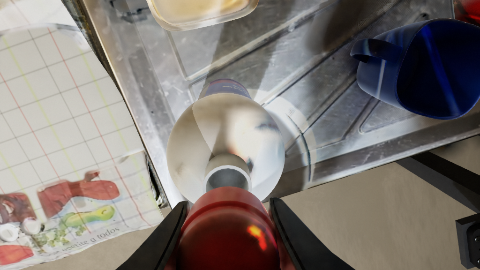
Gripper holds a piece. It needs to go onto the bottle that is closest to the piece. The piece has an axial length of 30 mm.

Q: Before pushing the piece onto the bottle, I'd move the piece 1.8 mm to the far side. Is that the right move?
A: Not yet. Swing the piece's tail end 15 degrees to the far side, pivoting on its leading end. Then make that move, and slide it straight on.
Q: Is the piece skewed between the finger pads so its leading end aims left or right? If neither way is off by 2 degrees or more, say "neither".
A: neither
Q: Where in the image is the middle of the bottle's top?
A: (227, 188)
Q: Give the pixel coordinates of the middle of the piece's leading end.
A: (228, 226)
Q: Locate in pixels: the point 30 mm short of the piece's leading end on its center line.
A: (228, 268)
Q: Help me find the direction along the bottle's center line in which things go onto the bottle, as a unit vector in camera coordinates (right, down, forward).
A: [-0.05, -0.27, 0.96]
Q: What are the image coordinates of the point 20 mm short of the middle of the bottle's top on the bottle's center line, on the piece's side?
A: (227, 211)
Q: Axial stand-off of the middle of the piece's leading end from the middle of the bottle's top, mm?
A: 32.7 mm
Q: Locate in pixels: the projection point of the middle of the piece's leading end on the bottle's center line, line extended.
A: (228, 230)
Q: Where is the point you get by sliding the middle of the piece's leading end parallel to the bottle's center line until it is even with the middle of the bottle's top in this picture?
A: (227, 184)
